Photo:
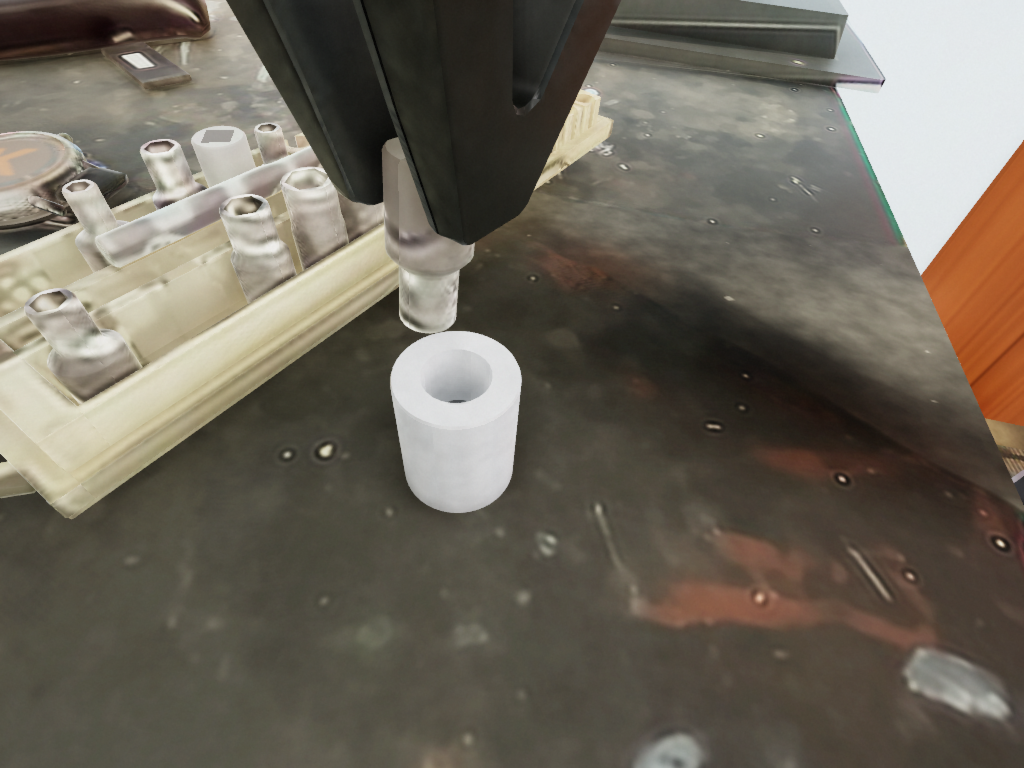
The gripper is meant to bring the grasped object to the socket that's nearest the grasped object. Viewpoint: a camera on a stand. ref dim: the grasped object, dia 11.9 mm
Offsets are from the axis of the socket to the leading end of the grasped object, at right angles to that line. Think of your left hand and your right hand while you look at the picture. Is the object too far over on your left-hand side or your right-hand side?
It's too far over on the left-hand side.
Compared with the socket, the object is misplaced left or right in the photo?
Left
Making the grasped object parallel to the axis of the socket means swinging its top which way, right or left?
left
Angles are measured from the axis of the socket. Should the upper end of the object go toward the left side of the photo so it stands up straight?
Yes
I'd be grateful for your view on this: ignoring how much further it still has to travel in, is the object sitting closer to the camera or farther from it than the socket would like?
closer
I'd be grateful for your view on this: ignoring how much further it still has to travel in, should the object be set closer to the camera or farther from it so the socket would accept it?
farther
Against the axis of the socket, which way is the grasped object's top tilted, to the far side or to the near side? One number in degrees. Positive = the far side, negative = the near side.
5
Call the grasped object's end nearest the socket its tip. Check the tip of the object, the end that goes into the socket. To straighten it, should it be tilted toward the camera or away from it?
Away from it
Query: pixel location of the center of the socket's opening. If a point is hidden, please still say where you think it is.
x=456, y=375
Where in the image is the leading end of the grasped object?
x=427, y=317
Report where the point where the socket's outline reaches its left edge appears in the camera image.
x=419, y=377
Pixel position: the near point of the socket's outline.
x=458, y=403
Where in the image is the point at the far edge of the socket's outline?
x=454, y=349
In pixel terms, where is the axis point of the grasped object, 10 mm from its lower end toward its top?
x=429, y=258
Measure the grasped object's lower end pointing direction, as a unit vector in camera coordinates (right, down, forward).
[-0.13, 0.73, 0.67]
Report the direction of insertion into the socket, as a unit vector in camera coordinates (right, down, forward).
[-0.05, 0.66, 0.75]
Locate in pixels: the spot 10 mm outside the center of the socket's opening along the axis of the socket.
x=455, y=334
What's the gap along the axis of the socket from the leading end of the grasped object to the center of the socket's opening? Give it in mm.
18 mm
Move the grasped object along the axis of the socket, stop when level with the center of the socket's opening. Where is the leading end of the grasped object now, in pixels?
x=434, y=394
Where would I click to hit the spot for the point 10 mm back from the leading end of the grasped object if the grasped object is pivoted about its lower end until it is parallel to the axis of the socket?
x=423, y=262
